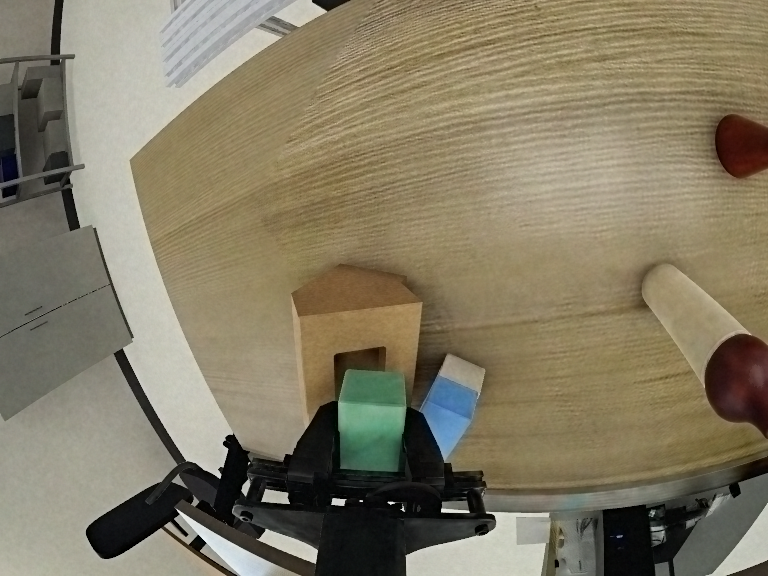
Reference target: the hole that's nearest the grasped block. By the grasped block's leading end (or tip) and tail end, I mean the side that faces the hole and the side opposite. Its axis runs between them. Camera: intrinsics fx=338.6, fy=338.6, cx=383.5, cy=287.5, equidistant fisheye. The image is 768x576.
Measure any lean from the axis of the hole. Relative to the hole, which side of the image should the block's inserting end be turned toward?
Left
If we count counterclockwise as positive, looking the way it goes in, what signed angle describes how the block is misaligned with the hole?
-1.8°
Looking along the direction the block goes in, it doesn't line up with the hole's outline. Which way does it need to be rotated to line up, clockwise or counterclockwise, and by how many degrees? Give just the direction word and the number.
counterclockwise 1.8
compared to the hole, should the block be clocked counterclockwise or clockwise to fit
counterclockwise
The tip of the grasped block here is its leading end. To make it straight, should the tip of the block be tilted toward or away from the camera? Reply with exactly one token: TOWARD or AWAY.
TOWARD
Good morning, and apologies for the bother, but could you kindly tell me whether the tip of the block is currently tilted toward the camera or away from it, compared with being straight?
Away
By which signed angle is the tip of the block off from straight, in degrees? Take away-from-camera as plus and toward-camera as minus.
+13.7°
